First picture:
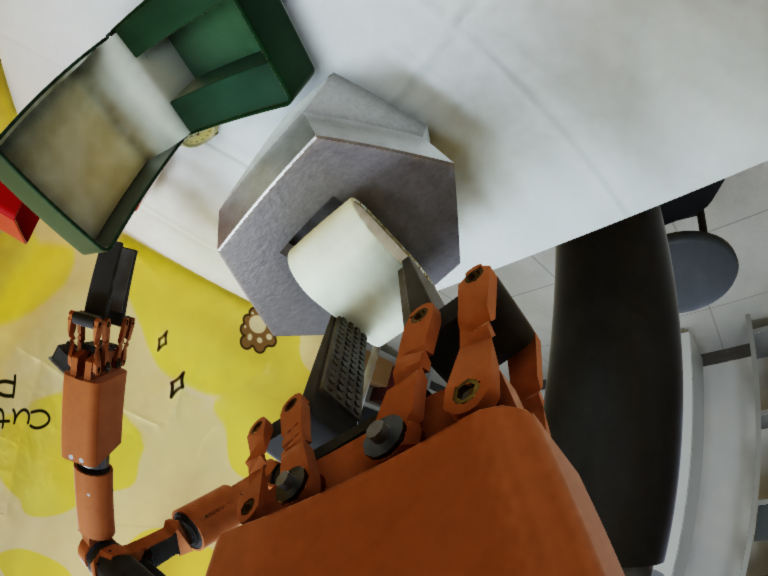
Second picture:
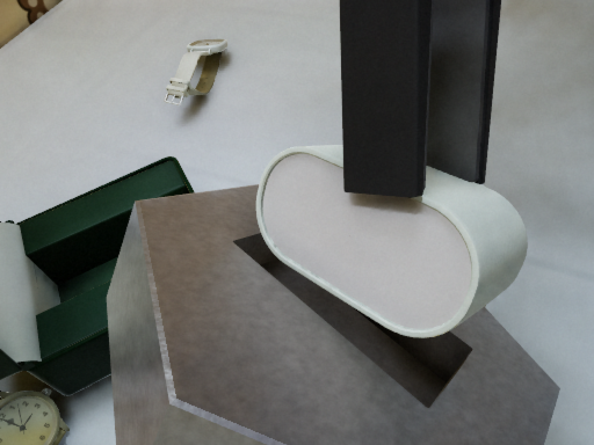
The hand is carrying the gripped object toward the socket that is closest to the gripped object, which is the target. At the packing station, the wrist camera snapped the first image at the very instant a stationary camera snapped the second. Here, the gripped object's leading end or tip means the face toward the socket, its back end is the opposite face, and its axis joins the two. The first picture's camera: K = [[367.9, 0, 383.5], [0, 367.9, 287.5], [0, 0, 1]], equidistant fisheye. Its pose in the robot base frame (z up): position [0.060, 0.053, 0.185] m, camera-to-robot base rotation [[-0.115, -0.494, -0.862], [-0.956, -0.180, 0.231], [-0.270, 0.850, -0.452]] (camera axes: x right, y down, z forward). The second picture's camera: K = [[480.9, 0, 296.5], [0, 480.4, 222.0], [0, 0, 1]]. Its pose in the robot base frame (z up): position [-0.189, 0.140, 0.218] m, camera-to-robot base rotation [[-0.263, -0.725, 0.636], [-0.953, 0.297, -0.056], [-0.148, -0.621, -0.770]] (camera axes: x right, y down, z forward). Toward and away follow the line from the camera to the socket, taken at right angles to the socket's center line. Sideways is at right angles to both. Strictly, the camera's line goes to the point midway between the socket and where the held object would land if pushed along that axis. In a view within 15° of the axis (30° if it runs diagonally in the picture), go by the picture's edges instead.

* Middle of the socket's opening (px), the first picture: [354, 257]
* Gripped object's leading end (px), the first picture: [363, 257]
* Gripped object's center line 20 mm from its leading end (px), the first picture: [368, 277]
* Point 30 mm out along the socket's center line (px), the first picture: [370, 291]
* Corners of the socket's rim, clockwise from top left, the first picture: [333, 194], [419, 261], [370, 304], [279, 252]
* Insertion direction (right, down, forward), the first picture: [-0.33, -0.66, 0.68]
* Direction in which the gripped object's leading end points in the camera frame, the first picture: [-0.20, -0.58, 0.79]
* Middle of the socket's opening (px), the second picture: [354, 295]
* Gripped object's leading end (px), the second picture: [368, 279]
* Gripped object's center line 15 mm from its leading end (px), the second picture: [381, 239]
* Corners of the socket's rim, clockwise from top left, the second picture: [231, 240], [304, 221], [473, 349], [429, 409]
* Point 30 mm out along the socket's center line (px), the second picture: [397, 221]
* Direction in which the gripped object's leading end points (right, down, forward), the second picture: [-0.24, 0.91, 0.35]
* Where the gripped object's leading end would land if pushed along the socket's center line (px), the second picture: [360, 292]
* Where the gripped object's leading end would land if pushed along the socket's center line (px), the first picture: [360, 251]
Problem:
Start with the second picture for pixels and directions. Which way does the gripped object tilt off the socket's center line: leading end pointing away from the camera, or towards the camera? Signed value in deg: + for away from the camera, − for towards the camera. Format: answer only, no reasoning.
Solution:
-2.2
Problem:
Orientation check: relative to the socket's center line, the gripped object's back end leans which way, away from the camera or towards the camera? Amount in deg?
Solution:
2.2° away
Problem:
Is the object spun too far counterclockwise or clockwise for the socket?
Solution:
Clockwise
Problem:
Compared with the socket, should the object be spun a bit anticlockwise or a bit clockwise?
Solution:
anticlockwise
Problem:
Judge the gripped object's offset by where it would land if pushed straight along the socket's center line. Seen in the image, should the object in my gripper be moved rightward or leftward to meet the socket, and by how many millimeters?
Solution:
Leftward, 1 mm
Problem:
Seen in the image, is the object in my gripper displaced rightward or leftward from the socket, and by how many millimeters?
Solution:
Rightward, 1 mm
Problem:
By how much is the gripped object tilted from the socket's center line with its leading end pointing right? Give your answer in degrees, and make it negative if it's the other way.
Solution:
10.8
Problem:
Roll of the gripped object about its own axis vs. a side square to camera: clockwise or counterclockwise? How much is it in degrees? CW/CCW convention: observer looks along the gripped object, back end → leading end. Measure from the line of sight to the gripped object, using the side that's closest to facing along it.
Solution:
25.1° clockwise
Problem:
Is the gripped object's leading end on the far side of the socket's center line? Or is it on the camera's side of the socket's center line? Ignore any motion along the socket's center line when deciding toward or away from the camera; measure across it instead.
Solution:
Far side
